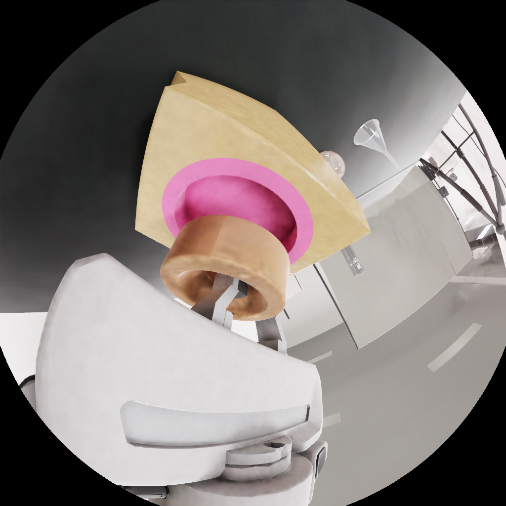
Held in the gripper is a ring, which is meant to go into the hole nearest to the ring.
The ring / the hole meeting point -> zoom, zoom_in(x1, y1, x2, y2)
zoom_in(80, 120, 320, 360)
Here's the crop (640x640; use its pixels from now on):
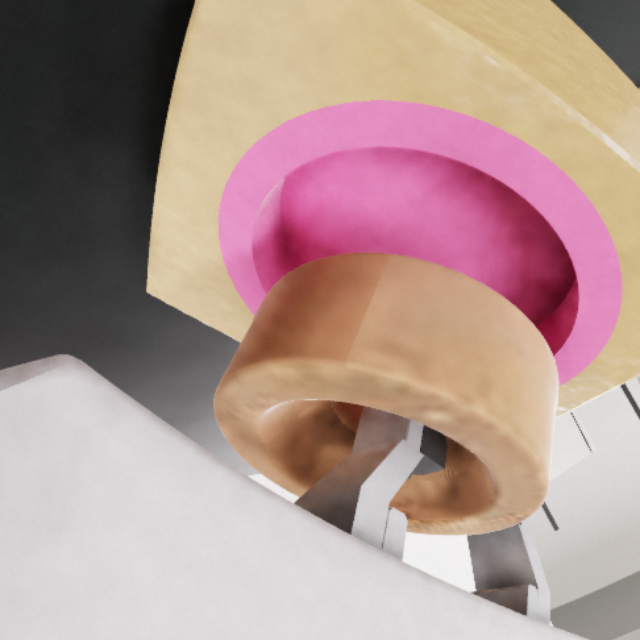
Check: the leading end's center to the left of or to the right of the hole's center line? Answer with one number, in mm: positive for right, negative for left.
5
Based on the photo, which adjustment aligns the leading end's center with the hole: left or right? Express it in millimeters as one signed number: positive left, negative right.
5
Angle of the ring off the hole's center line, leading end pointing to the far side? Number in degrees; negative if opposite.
3
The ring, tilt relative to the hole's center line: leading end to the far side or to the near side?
Far side
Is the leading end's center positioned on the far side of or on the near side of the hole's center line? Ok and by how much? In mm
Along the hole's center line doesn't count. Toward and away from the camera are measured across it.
Far side, 14 mm
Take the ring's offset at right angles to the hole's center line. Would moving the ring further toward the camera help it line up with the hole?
Yes
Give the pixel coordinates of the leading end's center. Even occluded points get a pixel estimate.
[403, 371]
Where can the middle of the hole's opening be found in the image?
[406, 296]
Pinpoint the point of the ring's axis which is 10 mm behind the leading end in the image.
[393, 402]
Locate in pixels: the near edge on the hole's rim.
[449, 157]
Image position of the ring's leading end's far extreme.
[380, 437]
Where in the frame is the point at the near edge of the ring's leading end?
[441, 261]
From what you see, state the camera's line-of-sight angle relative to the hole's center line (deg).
49 deg
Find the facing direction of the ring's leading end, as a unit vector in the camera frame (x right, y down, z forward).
[0.17, -0.76, 0.63]
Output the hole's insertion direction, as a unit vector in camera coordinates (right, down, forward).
[0.17, -0.79, 0.59]
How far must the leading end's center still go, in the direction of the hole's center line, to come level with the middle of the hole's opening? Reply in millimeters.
13 mm
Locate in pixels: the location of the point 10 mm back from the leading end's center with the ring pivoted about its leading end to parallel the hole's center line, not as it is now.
[393, 403]
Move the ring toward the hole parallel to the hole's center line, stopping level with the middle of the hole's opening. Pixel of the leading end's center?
[414, 333]
